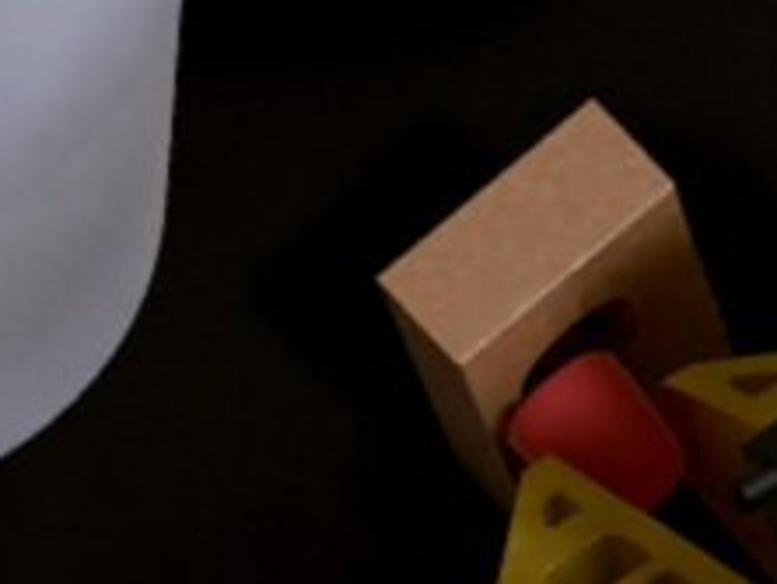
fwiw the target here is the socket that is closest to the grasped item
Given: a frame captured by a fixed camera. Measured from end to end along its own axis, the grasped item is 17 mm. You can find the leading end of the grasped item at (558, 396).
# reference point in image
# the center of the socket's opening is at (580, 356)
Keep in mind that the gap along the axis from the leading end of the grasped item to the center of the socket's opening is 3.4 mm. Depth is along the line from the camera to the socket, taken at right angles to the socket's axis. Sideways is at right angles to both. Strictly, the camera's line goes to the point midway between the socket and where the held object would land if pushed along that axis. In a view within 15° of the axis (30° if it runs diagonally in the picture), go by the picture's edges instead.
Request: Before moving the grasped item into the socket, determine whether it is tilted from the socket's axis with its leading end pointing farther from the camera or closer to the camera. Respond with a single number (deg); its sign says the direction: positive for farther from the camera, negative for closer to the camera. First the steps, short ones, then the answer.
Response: If it were straight, the grasped item would be seen about 68° from end-on
It's seen about 71° from end-on
Its rear end leans 71 - 68 = 3° farther from the camera, so its leading end points closer to the camera
Final answer: -3
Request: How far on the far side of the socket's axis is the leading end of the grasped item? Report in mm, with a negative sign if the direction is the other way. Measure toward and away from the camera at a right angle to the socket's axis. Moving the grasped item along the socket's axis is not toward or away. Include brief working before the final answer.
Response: Leading end at (558, 396), socket at (580, 356)
Gap along the axis ≈ 3.4 mm
Pushed straight in, it lands at (540, 376)
Its miss has a component of 13.1 px closer to the camera
Scale that way ≈ 3.22 px/mm
Offset = 13.1 / 3.22 = 4.1 mm
Final answer: -4.1
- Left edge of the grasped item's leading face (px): (507, 441)
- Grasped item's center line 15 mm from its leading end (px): (637, 486)
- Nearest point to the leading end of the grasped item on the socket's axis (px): (598, 376)
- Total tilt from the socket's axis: 4°
